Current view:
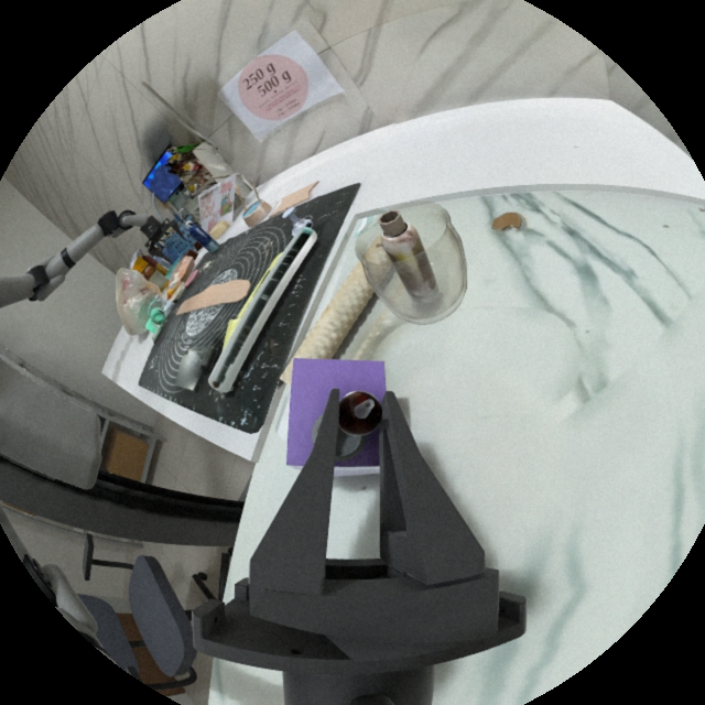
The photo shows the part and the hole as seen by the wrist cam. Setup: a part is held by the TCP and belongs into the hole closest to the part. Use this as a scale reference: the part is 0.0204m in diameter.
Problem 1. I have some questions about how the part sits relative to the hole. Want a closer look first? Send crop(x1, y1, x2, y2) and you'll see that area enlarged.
crop(290, 340, 440, 490)
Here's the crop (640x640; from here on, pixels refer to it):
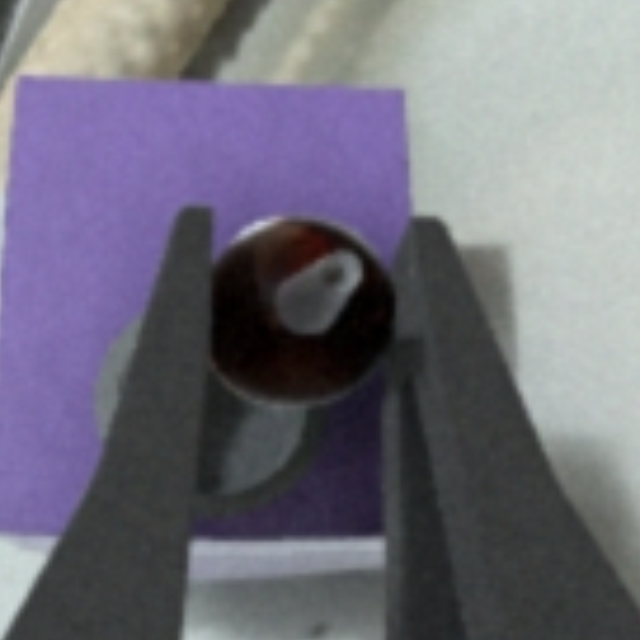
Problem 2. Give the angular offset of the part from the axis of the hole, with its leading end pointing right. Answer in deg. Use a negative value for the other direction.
+1
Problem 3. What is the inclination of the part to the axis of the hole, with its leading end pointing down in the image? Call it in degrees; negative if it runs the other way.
-9
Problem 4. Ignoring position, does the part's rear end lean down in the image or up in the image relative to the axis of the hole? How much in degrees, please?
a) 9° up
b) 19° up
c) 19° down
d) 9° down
d
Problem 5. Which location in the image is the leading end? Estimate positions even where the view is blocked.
(286, 322)
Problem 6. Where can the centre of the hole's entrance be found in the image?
(211, 402)
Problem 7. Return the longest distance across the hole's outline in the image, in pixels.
190 px
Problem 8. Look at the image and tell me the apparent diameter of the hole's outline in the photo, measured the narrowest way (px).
181 px
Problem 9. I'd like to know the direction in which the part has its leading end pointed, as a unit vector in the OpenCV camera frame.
[-0.09, 0.33, 0.94]
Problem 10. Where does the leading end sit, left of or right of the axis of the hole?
Right
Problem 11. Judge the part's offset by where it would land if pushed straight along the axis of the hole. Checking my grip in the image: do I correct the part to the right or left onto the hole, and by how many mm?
Left, 8.2 mm
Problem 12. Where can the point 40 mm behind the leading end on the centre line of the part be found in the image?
(336, 274)
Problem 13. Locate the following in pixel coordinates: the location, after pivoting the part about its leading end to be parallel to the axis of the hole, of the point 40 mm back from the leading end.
(341, 204)
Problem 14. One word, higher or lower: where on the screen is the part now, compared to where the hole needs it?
higher
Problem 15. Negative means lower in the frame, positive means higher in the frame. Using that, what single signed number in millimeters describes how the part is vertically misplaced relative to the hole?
+8.6 mm
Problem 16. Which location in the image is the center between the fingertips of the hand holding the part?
(305, 233)
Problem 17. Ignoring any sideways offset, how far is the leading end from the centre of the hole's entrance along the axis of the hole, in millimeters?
Hard to tell from nearly end-on: roughly 2 to 17 mm. A side view would help.
